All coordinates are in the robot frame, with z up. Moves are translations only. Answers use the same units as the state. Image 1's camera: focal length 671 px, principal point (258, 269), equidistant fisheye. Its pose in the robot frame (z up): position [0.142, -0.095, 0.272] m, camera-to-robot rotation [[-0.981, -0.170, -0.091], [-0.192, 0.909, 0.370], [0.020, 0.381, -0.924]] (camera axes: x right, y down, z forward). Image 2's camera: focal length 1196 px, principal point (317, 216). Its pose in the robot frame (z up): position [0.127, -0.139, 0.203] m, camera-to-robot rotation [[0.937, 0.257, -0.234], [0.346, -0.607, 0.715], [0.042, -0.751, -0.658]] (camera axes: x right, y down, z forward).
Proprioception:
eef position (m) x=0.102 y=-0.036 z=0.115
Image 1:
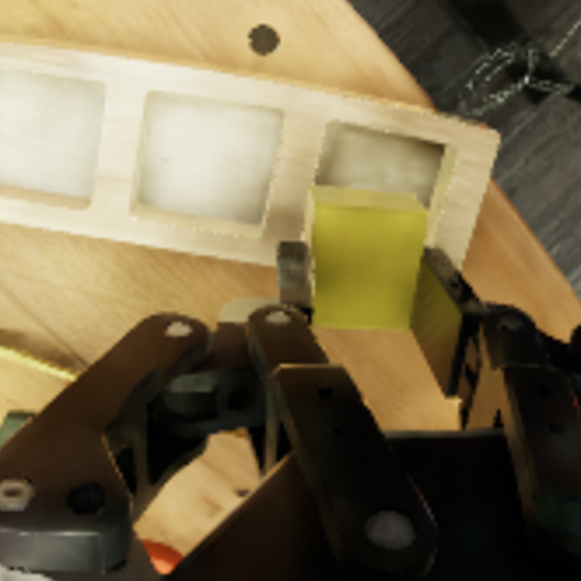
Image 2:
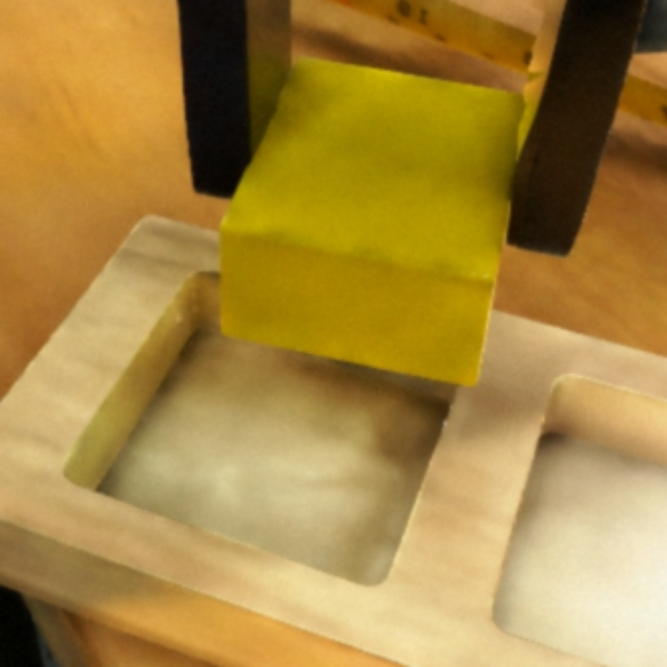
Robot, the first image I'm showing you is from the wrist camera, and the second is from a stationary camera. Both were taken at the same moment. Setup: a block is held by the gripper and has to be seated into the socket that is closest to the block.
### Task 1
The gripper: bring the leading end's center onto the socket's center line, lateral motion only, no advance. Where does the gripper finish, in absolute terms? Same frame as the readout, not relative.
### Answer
x=0.094 y=-0.046 z=0.115
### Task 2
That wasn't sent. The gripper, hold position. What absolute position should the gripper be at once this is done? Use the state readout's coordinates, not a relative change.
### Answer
x=0.102 y=-0.036 z=0.115
